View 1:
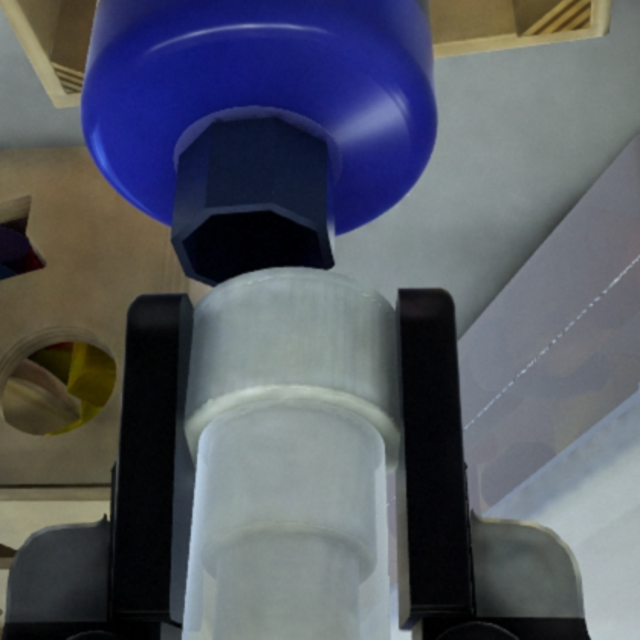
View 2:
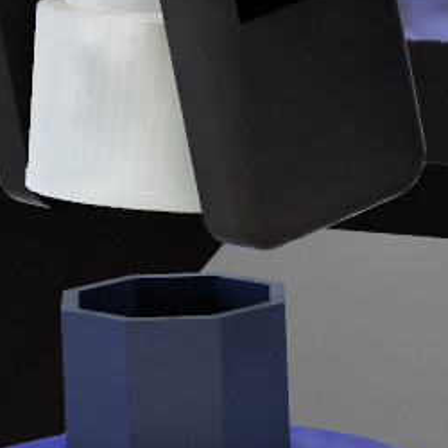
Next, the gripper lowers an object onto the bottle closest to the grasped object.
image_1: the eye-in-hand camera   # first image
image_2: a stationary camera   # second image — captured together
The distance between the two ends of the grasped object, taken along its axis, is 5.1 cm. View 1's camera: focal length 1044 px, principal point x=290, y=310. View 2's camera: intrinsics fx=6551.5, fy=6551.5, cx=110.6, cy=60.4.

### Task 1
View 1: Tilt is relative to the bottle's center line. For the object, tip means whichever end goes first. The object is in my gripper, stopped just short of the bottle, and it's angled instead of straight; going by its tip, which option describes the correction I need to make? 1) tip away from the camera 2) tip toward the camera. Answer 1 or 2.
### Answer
2

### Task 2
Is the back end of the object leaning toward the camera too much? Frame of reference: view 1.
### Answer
Yes

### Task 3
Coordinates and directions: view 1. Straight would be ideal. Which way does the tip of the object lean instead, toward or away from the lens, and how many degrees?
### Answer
Away from the lens, 6°

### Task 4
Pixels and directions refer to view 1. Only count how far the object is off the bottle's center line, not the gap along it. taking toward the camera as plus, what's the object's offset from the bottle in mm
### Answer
-3 mm

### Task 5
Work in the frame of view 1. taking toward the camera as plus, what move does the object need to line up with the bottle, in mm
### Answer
+3 mm

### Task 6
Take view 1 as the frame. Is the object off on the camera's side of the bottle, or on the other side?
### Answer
the other side

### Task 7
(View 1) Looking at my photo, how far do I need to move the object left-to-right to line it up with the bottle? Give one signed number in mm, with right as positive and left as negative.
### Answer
-6 mm

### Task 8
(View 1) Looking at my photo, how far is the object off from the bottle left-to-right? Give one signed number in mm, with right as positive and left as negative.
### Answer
+6 mm
